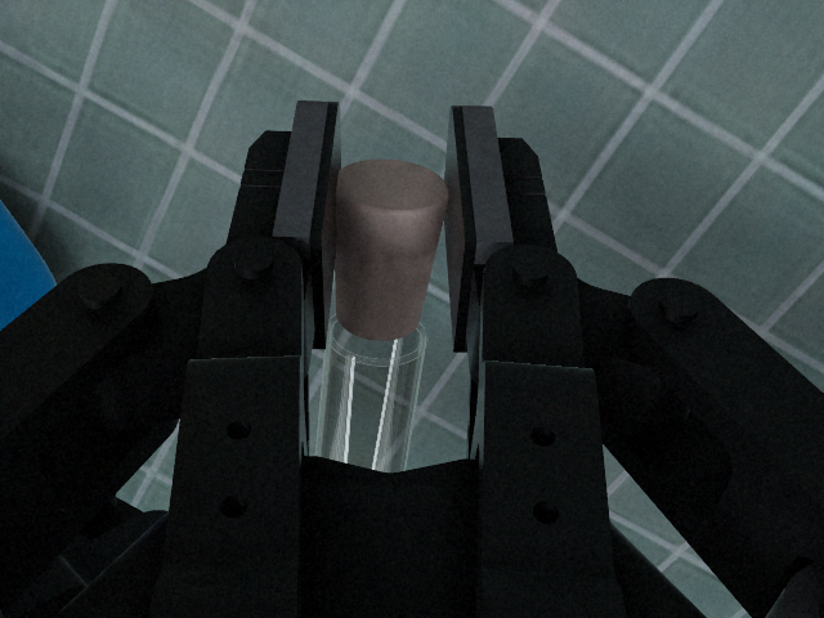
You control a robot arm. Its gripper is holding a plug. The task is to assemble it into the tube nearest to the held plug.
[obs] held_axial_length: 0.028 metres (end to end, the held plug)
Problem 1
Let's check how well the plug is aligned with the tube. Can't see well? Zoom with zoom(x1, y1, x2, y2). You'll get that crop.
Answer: zoom(190, 150, 530, 490)
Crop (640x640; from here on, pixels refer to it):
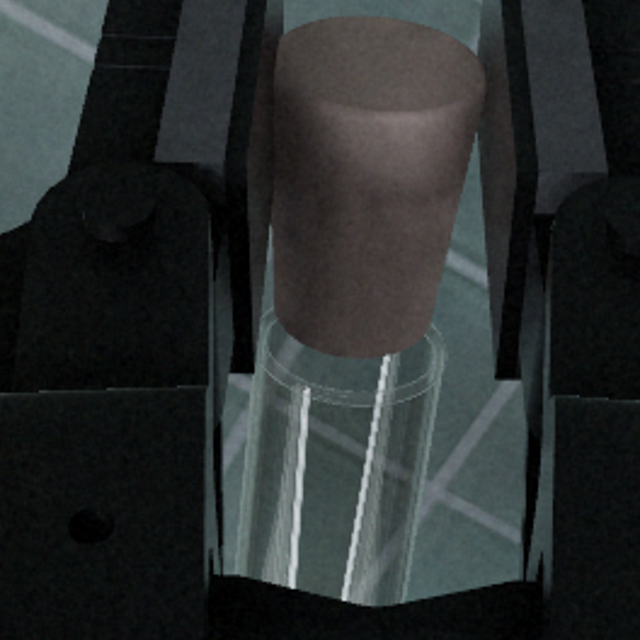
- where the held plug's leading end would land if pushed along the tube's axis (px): (348, 350)
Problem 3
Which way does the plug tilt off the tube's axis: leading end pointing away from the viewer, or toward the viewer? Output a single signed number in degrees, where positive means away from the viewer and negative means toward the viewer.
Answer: 3
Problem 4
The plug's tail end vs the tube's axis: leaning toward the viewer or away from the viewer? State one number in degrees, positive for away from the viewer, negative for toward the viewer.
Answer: -3
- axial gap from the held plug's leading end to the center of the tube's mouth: 4.3 mm
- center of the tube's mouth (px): (351, 340)
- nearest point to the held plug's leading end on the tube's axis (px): (355, 304)
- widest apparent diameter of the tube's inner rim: 168 px
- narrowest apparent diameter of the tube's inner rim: 92 px
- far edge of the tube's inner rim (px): (356, 296)
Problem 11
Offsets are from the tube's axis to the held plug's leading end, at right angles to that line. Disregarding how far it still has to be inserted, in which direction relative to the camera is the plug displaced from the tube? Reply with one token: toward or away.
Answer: toward
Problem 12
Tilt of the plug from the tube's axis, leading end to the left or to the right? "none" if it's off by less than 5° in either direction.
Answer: none
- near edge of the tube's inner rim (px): (345, 389)
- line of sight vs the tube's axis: 57°
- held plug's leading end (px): (352, 314)
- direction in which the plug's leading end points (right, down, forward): [-0.11, 0.82, 0.57]
